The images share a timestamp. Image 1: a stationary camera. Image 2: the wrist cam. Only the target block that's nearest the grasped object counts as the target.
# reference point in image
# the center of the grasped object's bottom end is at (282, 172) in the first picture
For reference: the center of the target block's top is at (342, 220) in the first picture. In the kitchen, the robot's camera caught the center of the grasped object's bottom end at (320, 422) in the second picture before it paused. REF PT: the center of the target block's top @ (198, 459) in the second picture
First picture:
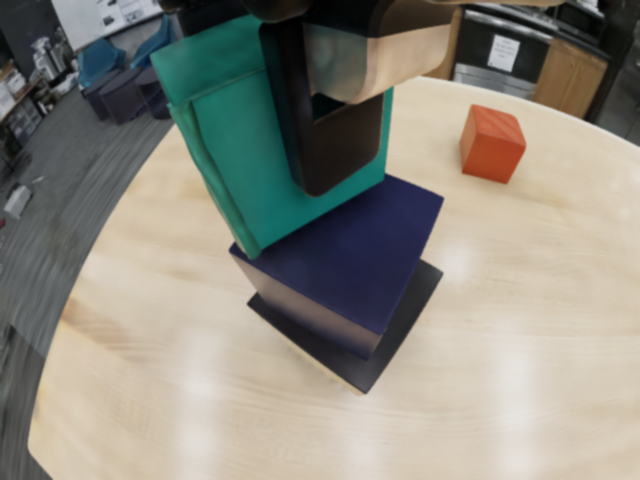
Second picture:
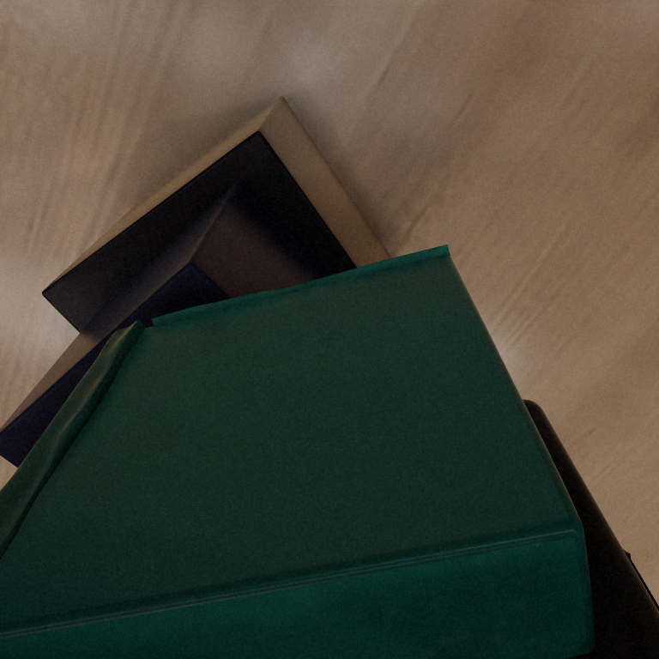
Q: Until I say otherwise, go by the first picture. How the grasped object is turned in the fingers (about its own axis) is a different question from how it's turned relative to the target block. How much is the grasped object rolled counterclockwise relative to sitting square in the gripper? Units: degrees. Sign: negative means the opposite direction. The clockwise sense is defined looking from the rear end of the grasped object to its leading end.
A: -5
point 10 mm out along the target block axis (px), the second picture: (184, 504)
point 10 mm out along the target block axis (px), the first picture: (341, 198)
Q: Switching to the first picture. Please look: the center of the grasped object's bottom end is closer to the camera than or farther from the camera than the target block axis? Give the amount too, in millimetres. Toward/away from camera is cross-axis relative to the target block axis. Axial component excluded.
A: 17.8 mm farther
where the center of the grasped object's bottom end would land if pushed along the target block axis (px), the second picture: (320, 399)
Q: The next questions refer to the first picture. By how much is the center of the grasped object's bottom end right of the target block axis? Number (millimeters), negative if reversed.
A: -15.4
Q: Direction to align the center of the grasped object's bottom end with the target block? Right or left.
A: right
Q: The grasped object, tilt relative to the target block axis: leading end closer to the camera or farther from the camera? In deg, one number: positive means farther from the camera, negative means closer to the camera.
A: 0
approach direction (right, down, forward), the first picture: [0.08, 0.53, 0.85]
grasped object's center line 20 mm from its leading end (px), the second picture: (315, 528)
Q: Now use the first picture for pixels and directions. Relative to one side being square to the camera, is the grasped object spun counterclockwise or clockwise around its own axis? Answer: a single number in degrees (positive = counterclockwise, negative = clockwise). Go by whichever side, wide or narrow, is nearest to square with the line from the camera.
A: 19
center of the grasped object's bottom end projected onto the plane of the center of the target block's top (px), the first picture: (285, 184)
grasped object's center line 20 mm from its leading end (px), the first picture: (269, 120)
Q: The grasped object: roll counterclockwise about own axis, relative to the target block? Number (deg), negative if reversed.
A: -25
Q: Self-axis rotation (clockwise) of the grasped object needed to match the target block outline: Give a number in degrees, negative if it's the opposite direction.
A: -25
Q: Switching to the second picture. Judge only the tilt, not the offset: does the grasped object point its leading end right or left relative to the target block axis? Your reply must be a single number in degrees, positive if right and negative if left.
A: 0
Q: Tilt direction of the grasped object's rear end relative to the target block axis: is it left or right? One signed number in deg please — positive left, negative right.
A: 0
